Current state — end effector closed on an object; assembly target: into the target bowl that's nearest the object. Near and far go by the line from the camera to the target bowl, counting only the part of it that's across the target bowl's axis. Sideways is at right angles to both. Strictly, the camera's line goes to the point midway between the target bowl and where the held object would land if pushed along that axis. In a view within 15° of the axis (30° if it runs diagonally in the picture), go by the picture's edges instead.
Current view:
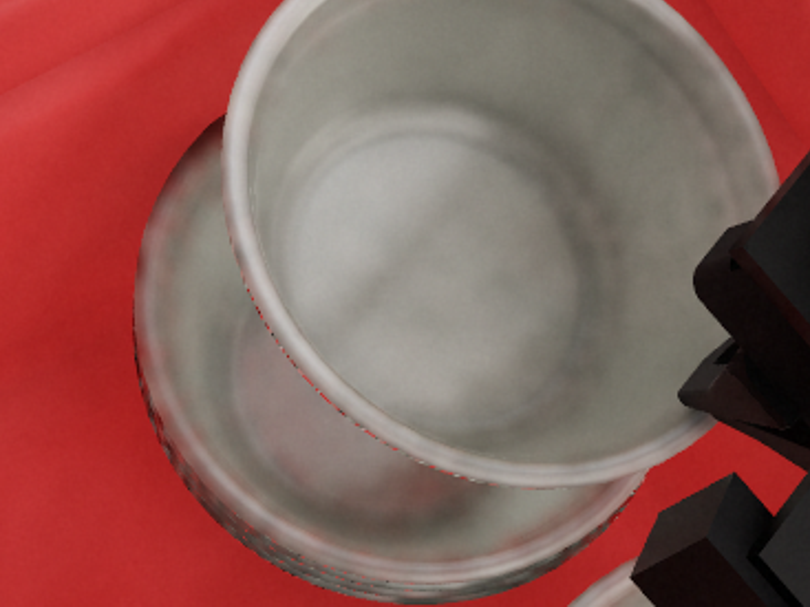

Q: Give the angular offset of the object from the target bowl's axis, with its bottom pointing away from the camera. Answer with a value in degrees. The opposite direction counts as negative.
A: -5.0
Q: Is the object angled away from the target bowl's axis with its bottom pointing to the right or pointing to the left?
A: left
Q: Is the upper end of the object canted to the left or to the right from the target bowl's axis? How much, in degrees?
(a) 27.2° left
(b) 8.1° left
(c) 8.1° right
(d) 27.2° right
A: c
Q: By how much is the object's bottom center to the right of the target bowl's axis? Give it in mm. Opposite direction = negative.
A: +1.1
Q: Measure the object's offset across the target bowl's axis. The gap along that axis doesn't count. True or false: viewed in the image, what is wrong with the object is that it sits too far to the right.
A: True
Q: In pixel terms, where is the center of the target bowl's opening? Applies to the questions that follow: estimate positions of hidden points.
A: (413, 312)
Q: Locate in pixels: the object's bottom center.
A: (435, 277)
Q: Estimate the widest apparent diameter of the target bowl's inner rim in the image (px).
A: 516 px
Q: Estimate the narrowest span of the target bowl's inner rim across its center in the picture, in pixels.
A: 475 px
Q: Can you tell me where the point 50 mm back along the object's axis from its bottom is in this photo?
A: (504, 206)
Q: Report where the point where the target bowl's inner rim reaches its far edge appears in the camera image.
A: (519, 104)
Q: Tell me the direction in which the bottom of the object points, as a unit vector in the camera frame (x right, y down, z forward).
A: [-0.31, 0.37, 0.87]
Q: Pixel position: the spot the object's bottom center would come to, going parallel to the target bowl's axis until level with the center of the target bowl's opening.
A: (417, 313)
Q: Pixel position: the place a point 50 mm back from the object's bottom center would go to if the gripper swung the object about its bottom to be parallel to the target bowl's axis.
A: (472, 206)
